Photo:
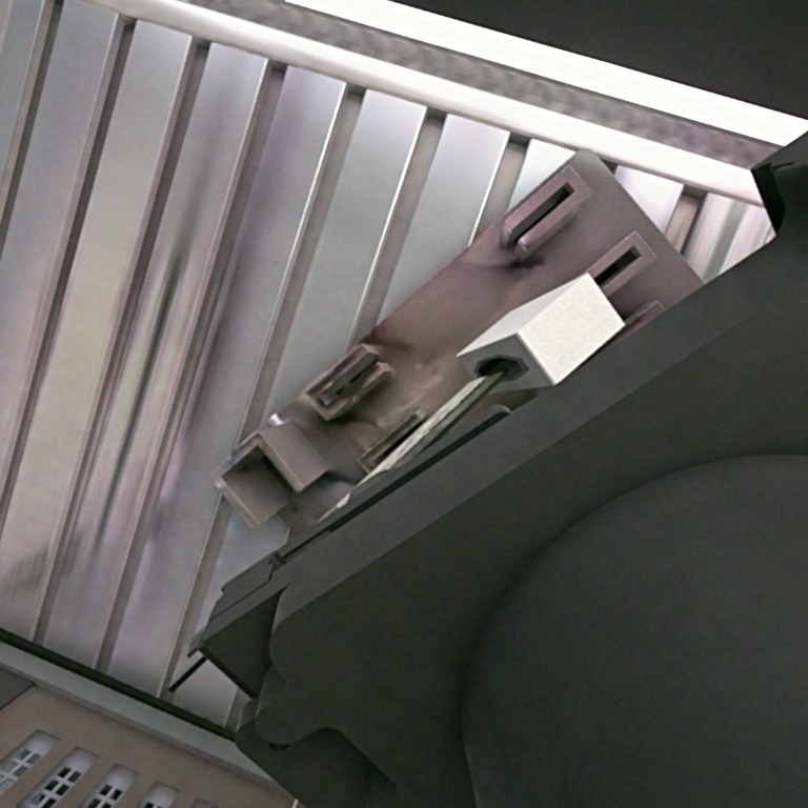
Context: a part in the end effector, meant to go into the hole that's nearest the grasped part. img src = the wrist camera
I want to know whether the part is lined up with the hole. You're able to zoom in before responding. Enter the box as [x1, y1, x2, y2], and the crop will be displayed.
[390, 310, 600, 520]
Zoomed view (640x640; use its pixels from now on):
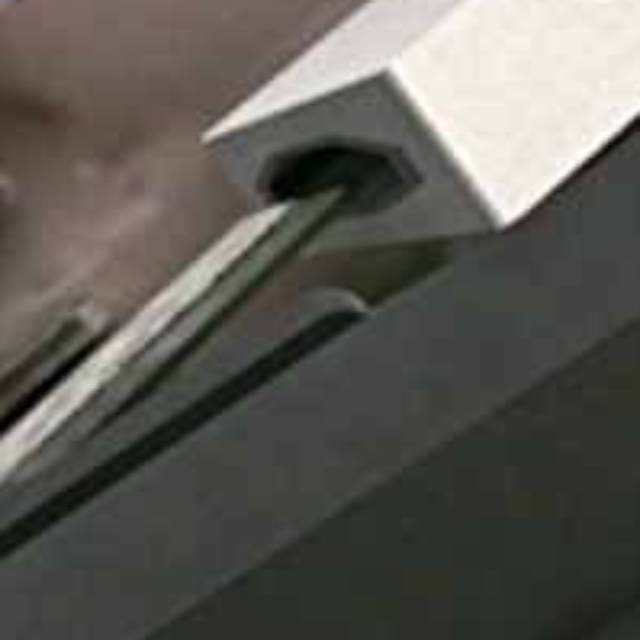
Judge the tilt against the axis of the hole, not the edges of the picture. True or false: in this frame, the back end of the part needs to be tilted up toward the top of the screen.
True
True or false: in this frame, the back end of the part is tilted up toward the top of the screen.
False
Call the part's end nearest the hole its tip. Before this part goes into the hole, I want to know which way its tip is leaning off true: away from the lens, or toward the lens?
Away from the lens
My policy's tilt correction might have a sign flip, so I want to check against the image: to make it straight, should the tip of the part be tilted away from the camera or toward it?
The tip should be tilted toward the camera.
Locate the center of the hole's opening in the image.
(327, 181)
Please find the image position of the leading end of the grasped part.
(294, 208)
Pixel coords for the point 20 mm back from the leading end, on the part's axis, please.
(179, 316)
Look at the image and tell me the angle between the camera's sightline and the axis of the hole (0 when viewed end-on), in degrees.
69.2°
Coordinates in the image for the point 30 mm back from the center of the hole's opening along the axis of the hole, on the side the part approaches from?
(138, 340)
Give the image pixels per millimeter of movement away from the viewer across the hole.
3.0
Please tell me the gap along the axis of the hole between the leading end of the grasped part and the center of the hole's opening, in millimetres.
4.8 mm
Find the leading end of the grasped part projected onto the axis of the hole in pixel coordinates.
(298, 205)
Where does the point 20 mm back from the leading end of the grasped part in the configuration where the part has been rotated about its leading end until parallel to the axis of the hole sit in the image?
(169, 313)
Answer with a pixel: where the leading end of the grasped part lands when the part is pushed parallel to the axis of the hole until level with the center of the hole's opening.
(323, 184)
